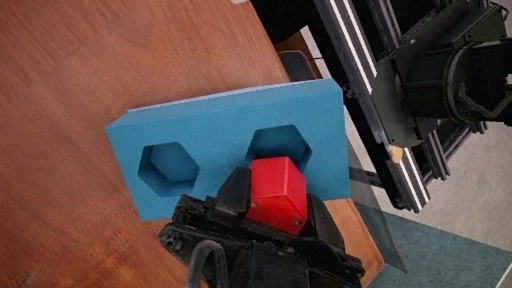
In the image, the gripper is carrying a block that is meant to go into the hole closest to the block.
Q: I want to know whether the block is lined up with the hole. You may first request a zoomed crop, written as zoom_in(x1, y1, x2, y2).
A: zoom_in(190, 90, 360, 260)
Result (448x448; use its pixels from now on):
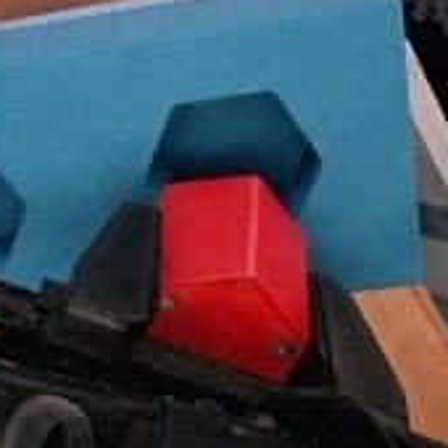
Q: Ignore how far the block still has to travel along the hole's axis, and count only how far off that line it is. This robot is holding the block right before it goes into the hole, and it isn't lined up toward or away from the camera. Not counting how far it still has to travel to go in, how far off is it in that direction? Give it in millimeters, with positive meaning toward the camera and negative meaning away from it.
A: -18 mm
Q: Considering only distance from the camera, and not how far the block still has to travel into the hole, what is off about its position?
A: It is too far from the camera
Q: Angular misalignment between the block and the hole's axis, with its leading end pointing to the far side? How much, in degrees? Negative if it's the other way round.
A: -6
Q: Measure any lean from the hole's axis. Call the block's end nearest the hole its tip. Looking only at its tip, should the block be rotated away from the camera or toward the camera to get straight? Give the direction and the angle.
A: Away from the camera, 6°
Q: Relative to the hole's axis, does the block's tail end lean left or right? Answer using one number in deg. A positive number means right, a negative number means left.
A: -2
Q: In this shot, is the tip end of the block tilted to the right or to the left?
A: It's tilted to the right.
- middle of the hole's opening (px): x=233, y=173
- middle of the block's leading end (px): x=222, y=243
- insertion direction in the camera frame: [0.07, -0.39, 0.92]
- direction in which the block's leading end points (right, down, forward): [0.11, -0.48, 0.87]
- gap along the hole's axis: 5 mm
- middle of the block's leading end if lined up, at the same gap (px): x=233, y=181
